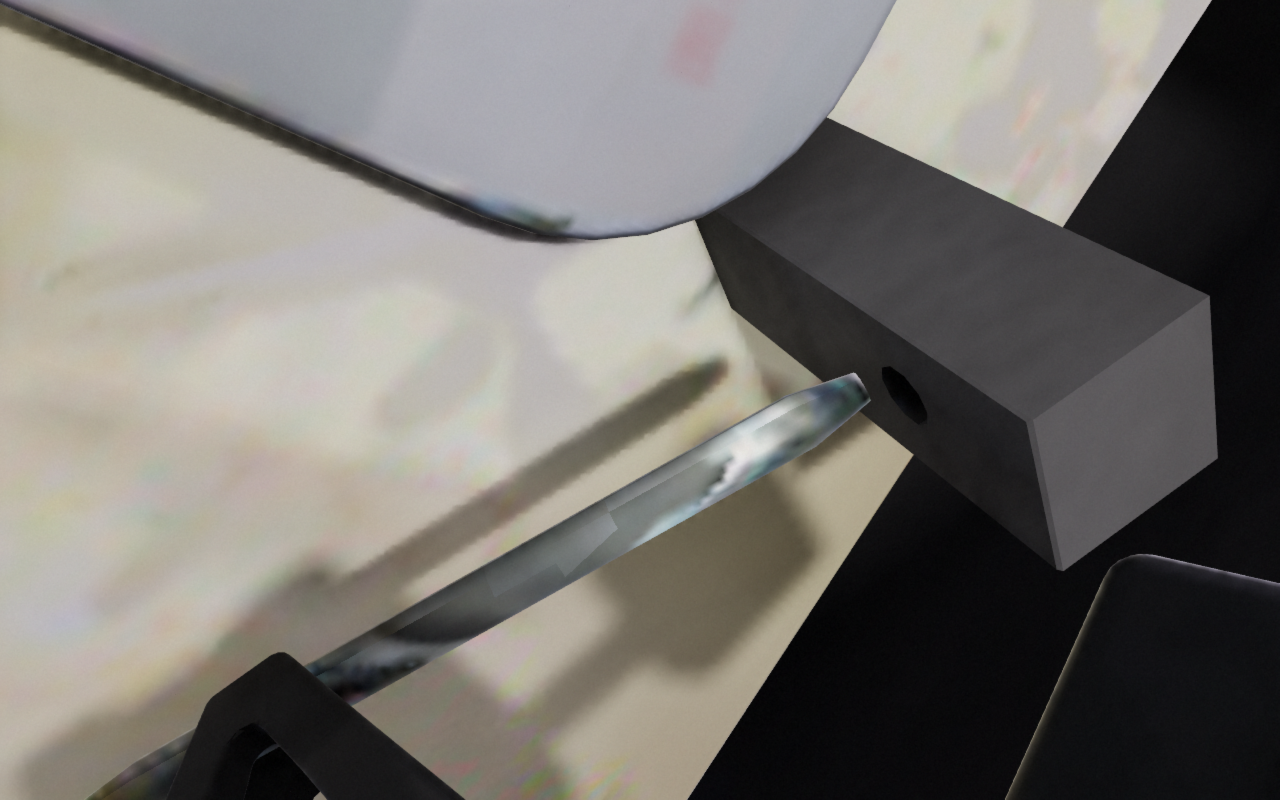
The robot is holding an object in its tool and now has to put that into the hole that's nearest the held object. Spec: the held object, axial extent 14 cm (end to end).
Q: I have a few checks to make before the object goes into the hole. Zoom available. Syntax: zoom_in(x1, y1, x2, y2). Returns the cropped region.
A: zoom_in(570, 230, 930, 590)
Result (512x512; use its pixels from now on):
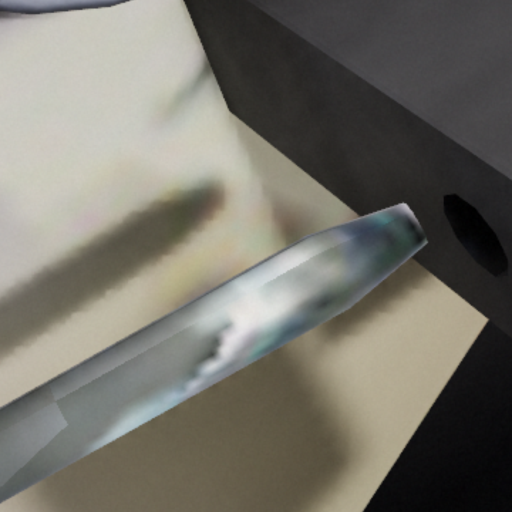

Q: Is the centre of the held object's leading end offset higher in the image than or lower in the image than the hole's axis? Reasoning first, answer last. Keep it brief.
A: Leading end at [415, 222], hole at [475, 235]
Gap along the axis ≈ 4.9 mm
Pushed straight in, it lands at [451, 198]
Its miss has a component of 44.4 px toward the top of the picture
Scale that way ≈ 9.28 px/mm
Offset = 44.4 / 9.28 = 4.8 mm
=> Higher

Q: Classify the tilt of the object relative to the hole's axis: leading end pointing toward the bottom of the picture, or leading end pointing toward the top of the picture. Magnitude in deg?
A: Down, 5 degrees

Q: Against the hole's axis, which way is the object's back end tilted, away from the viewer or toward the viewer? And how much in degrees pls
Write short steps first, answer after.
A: If it were straight, the object would be seen about 72° from end-on
It's seen about 83° from end-on
Its back end leans 83 - 72 = 11° away from the viewer, so its leading end points toward the viewer
=> Away, 11 degrees
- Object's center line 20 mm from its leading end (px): [253, 313]
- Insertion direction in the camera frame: [0.83, -0.55, 0.13]
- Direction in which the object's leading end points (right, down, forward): [0.87, -0.49, -0.05]
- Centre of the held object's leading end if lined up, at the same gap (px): [439, 260]
